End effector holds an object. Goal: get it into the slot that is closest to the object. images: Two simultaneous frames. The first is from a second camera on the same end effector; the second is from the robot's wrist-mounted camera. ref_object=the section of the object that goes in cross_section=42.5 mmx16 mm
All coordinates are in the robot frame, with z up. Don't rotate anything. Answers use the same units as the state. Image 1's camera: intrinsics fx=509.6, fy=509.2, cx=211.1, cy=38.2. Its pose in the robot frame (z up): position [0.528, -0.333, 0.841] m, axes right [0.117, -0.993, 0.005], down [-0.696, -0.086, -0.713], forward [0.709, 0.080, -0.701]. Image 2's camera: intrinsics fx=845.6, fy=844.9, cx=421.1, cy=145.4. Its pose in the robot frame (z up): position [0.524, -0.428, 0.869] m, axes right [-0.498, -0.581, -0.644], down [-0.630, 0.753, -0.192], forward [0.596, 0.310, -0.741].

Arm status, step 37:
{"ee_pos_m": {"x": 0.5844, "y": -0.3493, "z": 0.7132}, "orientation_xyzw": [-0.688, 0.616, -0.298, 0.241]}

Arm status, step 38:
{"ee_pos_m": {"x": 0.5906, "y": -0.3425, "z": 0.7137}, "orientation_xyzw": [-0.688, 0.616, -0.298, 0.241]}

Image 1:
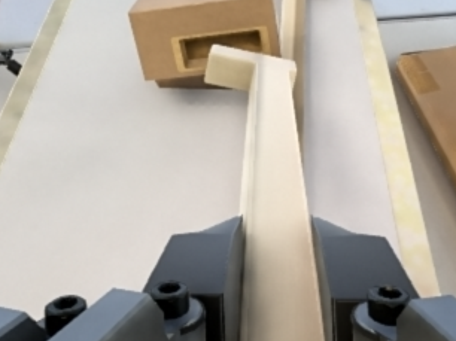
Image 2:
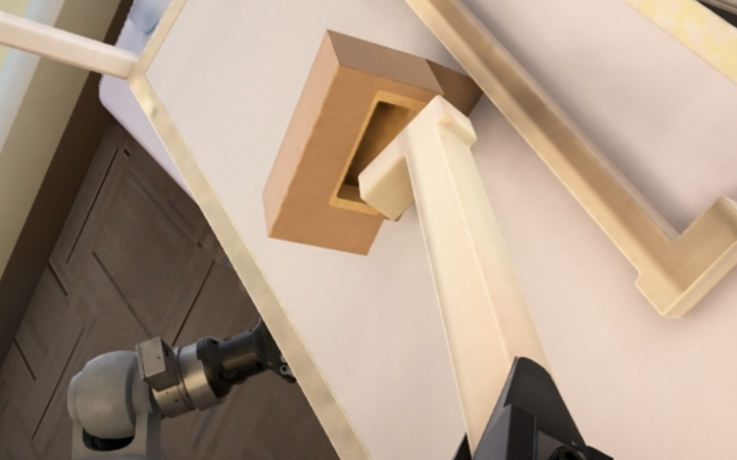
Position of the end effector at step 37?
{"x": 0.5844, "y": -0.3493, "z": 0.7132}
